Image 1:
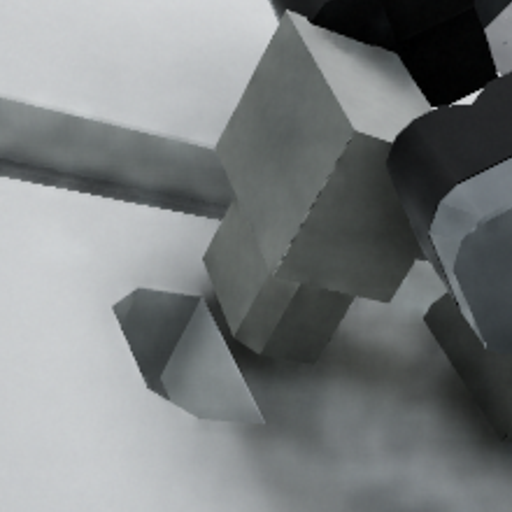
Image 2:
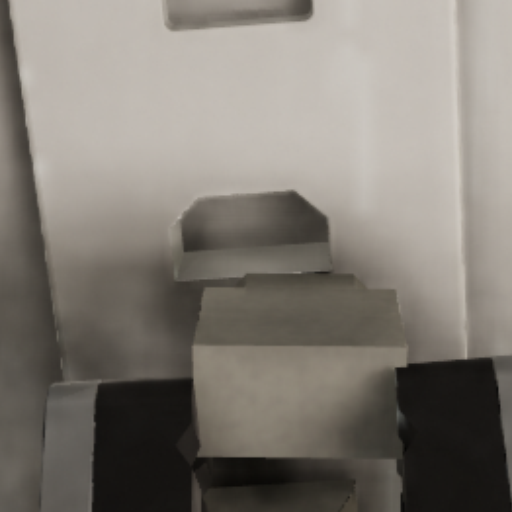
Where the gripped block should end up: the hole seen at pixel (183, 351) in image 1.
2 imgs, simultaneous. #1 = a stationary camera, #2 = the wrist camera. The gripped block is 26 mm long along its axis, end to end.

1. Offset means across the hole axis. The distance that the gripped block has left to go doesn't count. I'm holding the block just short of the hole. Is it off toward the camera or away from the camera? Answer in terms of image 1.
It's off away from the camera.

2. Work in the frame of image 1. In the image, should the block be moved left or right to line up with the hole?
Left

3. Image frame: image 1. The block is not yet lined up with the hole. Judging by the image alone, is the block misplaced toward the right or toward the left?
Toward the right

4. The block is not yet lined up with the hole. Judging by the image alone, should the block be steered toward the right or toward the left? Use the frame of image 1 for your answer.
Toward the left
